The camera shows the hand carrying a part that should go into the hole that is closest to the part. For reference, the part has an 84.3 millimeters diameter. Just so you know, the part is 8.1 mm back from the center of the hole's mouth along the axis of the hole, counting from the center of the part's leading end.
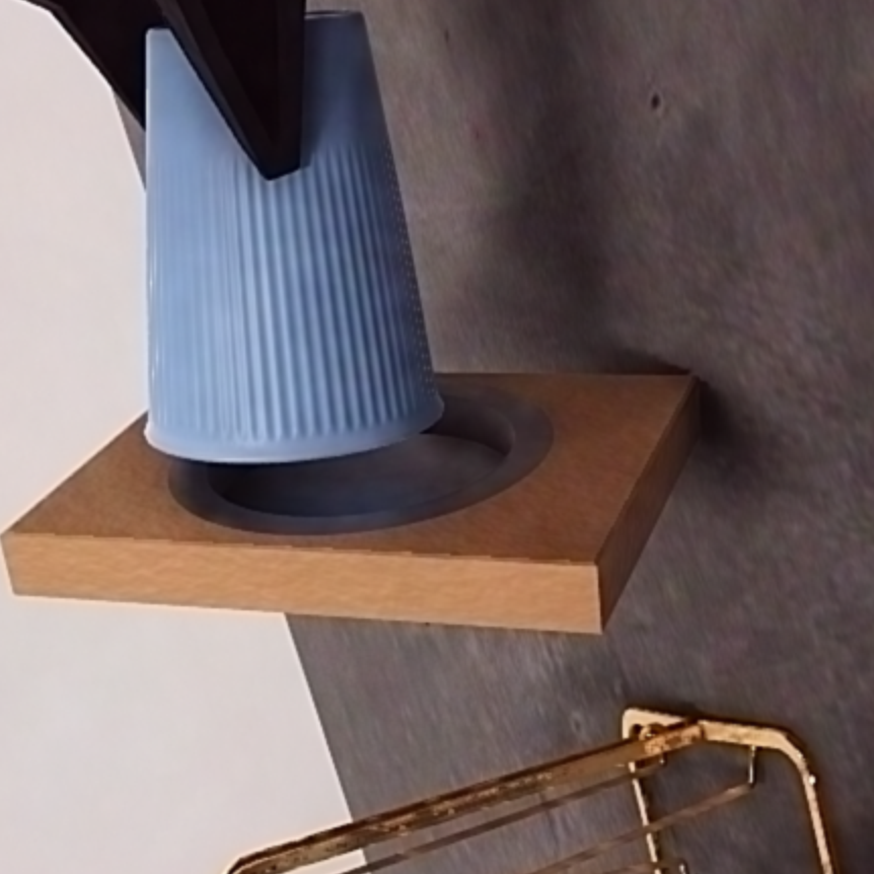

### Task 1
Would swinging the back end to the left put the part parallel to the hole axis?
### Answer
Yes
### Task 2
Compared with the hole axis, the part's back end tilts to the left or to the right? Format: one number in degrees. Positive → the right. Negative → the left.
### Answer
3
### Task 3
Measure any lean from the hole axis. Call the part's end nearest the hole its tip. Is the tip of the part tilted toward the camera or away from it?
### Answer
toward
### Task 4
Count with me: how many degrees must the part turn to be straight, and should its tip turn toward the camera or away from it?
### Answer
6 degrees, away from the camera.
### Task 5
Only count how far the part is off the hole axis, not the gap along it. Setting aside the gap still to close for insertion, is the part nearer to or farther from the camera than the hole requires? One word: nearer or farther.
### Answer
farther
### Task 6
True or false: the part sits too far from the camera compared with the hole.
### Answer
True
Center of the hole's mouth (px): [359, 449]
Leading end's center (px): [295, 421]
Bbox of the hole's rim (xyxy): [206, 392, 514, 516]
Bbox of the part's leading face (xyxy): [146, 384, 444, 465]
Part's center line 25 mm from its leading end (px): [286, 333]
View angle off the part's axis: 75 degrees
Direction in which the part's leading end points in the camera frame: [0.07, 0.92, 0.38]
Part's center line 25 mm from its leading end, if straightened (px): [281, 336]
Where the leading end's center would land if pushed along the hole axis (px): [299, 447]
